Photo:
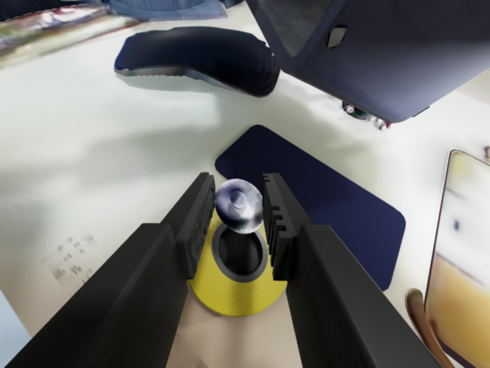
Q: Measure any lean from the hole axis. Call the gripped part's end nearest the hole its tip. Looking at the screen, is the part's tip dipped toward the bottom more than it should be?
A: No

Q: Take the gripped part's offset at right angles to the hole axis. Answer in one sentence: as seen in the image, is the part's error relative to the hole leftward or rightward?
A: Its error is leftward.

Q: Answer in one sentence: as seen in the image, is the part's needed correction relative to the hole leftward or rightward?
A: Its needed correction is rightward.

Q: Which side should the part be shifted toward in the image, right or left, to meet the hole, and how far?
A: Right, 0.9 mm

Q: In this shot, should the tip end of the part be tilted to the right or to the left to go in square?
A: It should be tilted to the left.

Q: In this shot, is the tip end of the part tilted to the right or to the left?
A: It's tilted to the right.

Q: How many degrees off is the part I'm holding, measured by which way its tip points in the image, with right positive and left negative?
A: 5°

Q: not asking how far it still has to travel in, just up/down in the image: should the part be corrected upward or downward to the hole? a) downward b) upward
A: a
